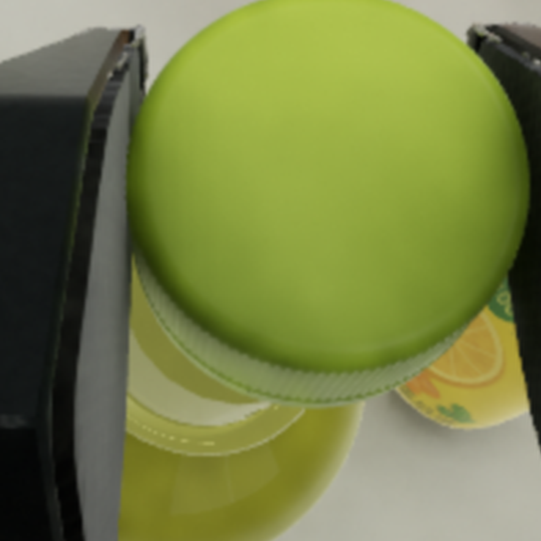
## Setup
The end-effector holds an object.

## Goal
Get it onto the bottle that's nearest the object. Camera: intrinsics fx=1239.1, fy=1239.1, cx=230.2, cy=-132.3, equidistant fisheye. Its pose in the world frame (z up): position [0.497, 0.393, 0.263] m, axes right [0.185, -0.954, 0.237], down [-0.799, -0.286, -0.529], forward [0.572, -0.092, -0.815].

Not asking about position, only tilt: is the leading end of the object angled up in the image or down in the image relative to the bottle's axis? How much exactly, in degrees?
Up, 1°
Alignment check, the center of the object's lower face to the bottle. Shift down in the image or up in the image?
Up
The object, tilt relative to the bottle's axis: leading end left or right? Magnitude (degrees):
Right, 13°
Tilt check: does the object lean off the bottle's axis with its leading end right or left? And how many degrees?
Right, 13°
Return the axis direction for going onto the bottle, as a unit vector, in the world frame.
[0.00, 0.00, -1.00]
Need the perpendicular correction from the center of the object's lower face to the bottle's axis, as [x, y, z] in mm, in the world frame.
[1.7, -0.3, 0.0]
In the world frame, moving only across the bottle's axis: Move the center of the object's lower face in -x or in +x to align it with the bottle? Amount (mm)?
+x, 1.7 mm
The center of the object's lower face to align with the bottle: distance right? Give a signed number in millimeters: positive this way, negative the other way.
0.6
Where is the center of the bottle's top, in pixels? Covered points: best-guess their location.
(238, 290)
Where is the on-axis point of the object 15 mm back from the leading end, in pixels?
(328, 179)
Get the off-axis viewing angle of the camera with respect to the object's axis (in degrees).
16°
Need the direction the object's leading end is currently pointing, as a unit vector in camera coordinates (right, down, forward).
[-0.02, 0.53, 0.85]
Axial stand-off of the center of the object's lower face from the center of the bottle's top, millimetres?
27.1 mm
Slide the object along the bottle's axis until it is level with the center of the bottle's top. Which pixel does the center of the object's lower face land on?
(233, 304)
